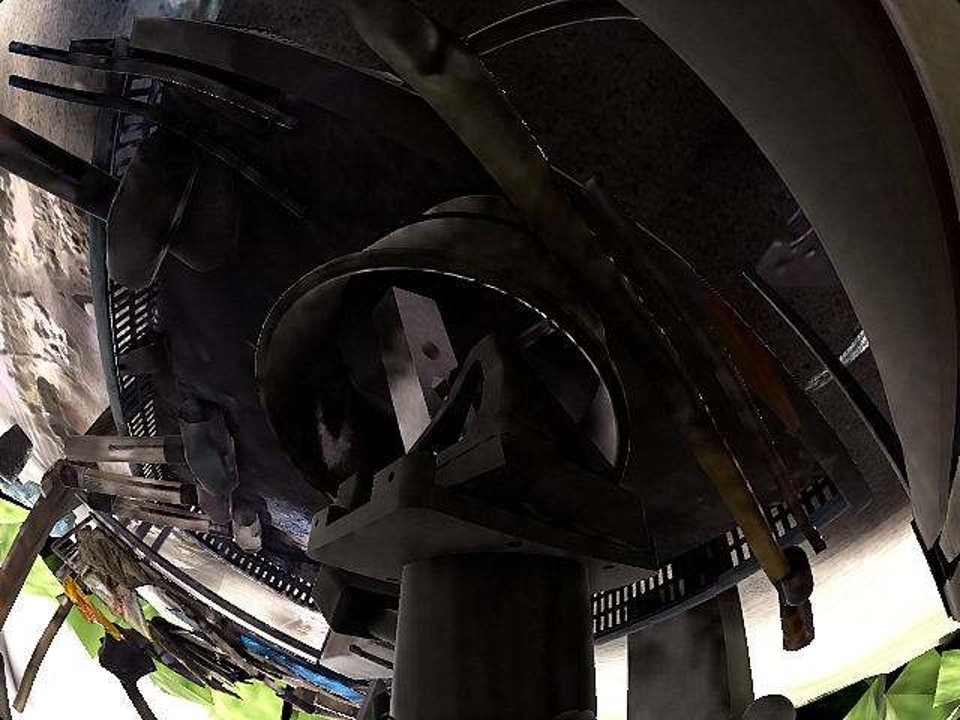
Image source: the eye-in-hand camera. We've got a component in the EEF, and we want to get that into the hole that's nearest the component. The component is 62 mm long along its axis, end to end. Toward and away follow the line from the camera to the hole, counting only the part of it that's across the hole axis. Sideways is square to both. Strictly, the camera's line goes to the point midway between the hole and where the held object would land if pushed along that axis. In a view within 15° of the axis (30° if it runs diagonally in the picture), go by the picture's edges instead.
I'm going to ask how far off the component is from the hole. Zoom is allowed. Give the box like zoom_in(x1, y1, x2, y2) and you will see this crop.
zoom_in(380, 280, 530, 430)
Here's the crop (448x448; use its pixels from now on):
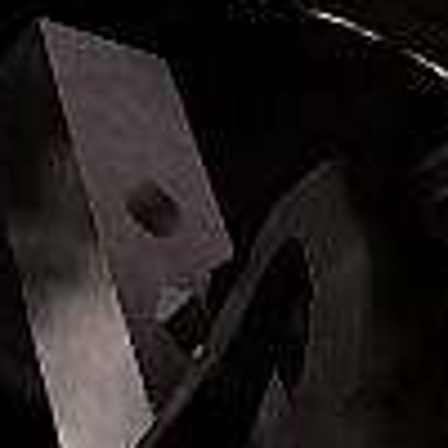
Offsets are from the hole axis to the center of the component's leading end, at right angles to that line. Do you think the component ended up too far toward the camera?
No
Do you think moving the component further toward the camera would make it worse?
No
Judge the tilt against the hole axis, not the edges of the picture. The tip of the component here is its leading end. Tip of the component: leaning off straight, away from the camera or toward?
Away
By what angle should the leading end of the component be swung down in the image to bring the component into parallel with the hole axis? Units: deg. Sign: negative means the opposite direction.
+7
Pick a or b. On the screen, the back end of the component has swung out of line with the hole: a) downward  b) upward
a
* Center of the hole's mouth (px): [190, 322]
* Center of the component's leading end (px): [232, 300]
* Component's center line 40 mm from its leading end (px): [401, 197]
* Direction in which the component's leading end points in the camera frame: [-0.63, 0.39, 0.67]
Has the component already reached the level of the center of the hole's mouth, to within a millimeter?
No
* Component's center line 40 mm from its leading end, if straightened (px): [403, 150]
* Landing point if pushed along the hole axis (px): [214, 315]
